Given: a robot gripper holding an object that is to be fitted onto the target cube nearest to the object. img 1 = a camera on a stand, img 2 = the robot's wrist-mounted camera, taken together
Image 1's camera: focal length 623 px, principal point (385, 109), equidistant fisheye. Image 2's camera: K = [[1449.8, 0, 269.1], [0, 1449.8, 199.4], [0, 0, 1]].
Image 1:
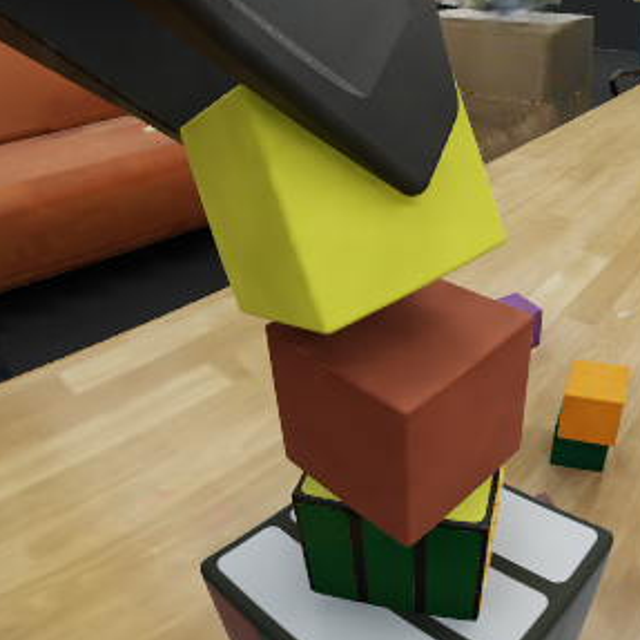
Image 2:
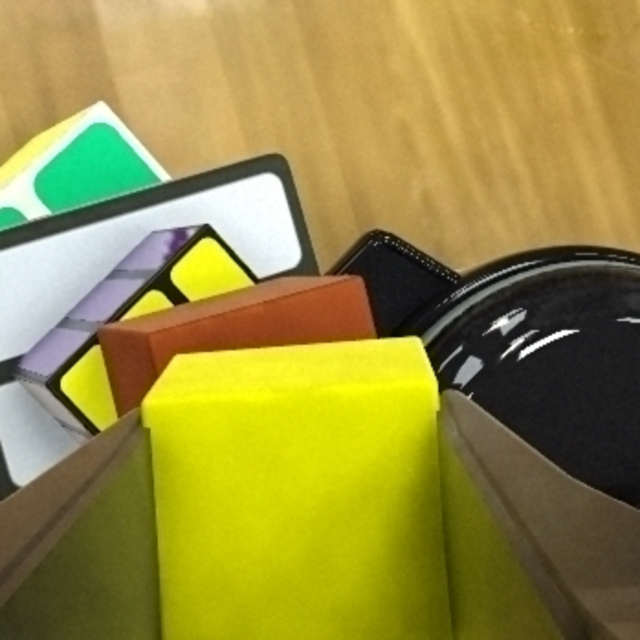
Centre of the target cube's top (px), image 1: (399, 321)
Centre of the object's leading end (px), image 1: (366, 282)
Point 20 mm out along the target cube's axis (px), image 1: (395, 178)
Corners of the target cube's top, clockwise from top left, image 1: (261, 323), (396, 257), (537, 312), (405, 414)
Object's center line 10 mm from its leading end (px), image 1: (340, 206)
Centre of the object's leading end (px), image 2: (306, 467)
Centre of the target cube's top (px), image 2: (285, 418)
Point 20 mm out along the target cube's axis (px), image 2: (356, 436)
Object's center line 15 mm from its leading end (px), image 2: (302, 504)
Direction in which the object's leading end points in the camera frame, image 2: [0.05, -0.05, 1.00]
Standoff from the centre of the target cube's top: 7 mm
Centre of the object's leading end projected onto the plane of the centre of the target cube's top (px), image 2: (282, 459)
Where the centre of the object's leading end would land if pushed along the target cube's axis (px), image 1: (369, 331)

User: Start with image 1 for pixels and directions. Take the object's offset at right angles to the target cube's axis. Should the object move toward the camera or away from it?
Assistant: away

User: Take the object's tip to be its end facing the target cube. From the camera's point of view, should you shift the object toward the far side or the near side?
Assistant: The far side

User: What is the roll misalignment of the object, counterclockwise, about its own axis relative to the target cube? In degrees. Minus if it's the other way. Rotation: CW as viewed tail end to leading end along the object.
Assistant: -8.7

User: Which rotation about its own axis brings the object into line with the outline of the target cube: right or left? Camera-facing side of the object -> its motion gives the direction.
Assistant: Right

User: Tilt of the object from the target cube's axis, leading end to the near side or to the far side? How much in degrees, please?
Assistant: 16.1 degrees to the near side

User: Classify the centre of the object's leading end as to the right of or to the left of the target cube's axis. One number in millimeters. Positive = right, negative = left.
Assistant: -4

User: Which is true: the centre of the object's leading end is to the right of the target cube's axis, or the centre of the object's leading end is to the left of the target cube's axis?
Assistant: Left

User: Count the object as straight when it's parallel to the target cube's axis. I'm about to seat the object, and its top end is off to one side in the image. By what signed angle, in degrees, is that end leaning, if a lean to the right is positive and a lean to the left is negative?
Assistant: -15.9°

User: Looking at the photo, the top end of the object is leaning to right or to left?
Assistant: left

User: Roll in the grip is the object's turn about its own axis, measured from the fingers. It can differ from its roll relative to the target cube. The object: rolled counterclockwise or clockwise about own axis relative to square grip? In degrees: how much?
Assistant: 1.3 degrees counterclockwise

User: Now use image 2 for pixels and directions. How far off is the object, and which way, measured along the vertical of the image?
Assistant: 4 mm toward the bottom

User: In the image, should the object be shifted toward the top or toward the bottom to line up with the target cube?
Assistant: Toward the top
